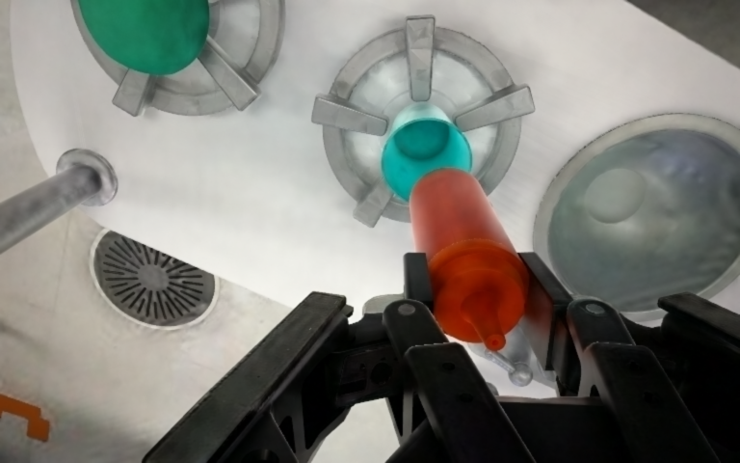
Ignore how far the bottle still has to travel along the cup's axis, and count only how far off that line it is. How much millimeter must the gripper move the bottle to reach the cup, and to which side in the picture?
6 mm to the left
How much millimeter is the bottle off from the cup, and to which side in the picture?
6 mm to the right
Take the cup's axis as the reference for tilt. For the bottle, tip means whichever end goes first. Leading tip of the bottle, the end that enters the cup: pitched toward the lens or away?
Toward the lens
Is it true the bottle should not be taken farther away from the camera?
Yes
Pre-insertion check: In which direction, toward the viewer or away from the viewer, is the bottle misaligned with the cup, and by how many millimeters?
Away from the viewer, 9 mm
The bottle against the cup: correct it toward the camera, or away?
toward the camera
